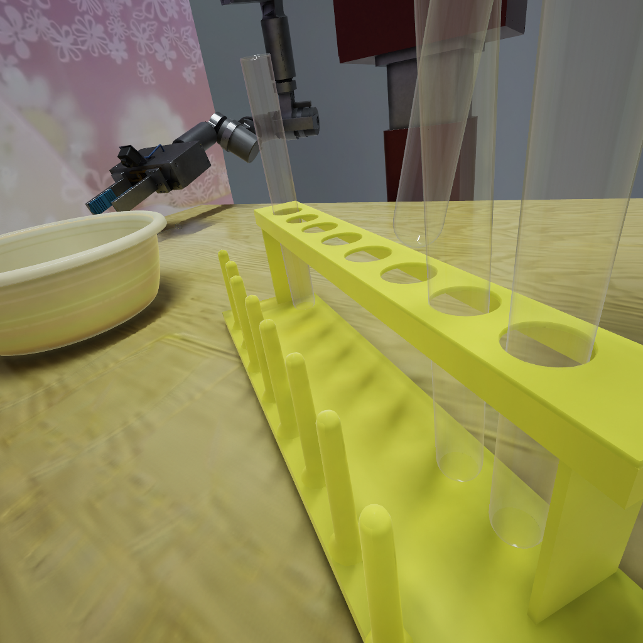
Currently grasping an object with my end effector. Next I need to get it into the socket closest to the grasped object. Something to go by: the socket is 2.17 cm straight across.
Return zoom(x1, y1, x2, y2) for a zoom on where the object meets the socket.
zoom(350, 160, 490, 300)
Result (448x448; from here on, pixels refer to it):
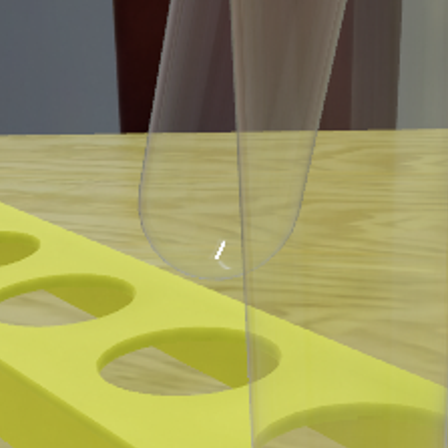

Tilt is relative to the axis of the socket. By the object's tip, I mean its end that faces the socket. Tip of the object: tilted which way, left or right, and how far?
12° to the left

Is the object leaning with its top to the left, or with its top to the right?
Top to the right

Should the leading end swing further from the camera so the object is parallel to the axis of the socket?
Yes

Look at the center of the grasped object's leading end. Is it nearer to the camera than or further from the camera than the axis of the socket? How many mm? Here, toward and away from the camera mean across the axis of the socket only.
Further, 0.7 mm
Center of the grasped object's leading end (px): (203, 277)
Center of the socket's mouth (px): (187, 359)
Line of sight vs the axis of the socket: 68°
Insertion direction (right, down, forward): [0.14, 0.87, 0.47]
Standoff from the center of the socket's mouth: 10.0 mm
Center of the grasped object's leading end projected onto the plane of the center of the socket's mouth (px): (205, 356)
